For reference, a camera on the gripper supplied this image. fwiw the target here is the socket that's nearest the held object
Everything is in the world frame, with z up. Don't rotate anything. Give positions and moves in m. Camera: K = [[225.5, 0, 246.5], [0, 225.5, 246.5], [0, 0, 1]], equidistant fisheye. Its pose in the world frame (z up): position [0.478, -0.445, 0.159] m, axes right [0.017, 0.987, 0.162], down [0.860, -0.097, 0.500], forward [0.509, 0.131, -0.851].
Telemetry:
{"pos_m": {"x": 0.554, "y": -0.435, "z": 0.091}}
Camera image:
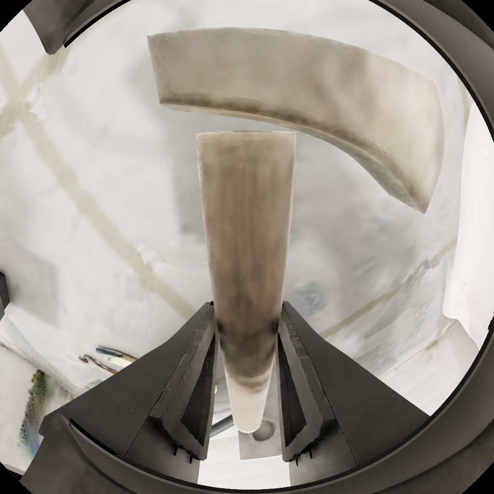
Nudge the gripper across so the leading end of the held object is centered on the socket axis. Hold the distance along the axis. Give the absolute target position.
{"x": 0.552, "y": -0.427, "z": 0.099}
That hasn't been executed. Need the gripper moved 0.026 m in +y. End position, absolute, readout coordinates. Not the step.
{"x": 0.554, "y": -0.409, "z": 0.091}
